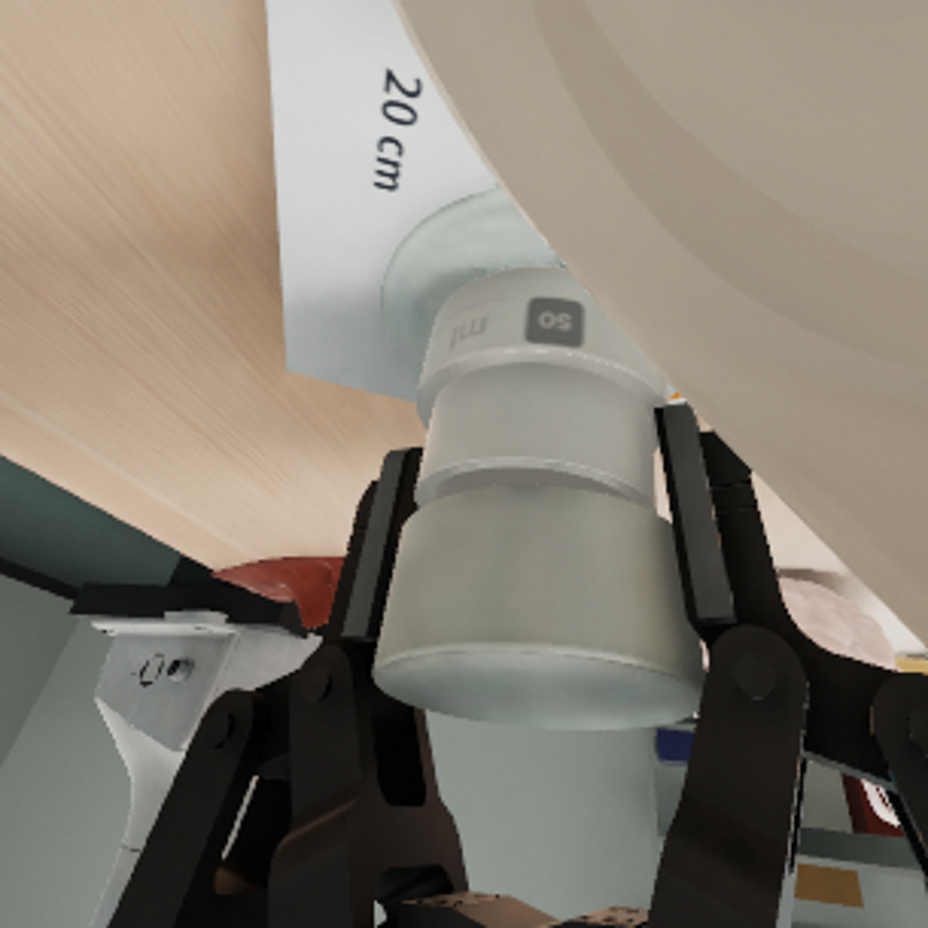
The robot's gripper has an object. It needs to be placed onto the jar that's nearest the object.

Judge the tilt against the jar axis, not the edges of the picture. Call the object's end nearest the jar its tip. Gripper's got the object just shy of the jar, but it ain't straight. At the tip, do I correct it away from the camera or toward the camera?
Toward
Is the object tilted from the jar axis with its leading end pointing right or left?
left
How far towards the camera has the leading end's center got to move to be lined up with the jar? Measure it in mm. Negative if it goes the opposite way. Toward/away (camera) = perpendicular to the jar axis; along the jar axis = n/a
8.1
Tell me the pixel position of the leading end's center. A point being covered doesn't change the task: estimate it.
[542, 553]
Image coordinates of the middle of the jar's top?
[534, 514]
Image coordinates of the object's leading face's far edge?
[538, 601]
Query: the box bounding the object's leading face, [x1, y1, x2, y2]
[401, 484, 687, 601]
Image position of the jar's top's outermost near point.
[536, 460]
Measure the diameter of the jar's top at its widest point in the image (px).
245 px
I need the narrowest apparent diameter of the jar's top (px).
92 px
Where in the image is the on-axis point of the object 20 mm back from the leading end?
[538, 676]
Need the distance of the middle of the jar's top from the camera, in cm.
11.3 cm
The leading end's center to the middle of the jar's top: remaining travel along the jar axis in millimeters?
4.1 mm
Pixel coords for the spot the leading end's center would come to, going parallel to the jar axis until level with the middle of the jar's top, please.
[544, 530]
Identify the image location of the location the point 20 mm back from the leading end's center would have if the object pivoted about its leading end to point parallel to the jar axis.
[534, 677]
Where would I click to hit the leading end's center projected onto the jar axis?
[532, 537]
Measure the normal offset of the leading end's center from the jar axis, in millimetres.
8.4 mm
